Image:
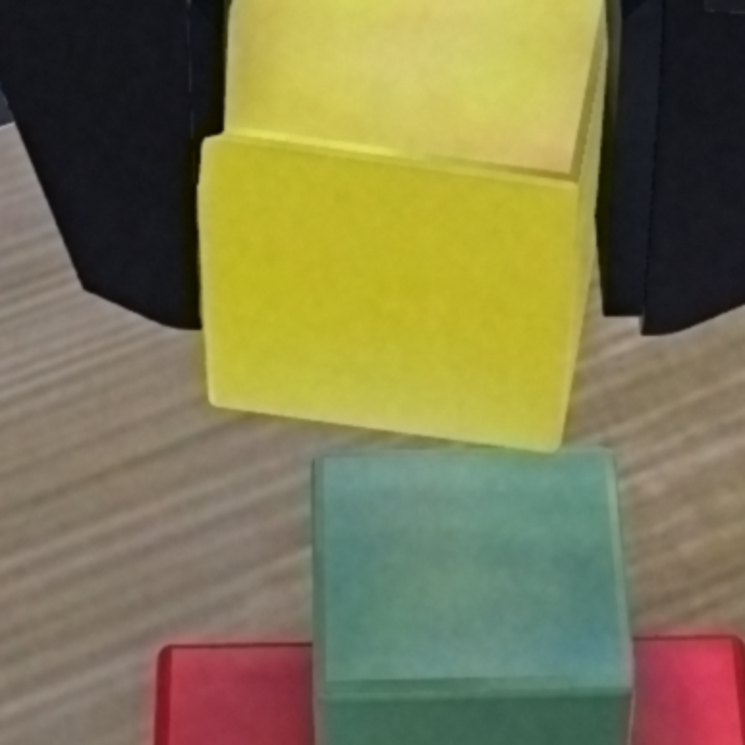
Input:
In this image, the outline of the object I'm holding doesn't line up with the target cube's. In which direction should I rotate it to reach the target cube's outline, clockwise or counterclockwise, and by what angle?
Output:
Counterclockwise, 11°.

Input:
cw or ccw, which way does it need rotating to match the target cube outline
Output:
ccw

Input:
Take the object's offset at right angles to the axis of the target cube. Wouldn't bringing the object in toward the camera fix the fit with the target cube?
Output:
Yes

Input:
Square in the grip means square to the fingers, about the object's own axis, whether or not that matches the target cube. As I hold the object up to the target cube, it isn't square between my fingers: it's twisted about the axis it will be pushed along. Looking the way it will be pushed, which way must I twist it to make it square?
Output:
Counterclockwise

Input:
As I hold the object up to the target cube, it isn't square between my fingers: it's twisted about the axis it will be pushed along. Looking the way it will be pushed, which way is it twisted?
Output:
Clockwise

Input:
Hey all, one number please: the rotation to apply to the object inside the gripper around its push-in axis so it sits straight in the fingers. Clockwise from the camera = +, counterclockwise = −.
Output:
-10°

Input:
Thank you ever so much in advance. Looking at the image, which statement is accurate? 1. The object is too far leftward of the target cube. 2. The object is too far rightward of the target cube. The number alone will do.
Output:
1

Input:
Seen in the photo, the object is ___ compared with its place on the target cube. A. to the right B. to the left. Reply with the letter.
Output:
B

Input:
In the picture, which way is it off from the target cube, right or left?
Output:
left
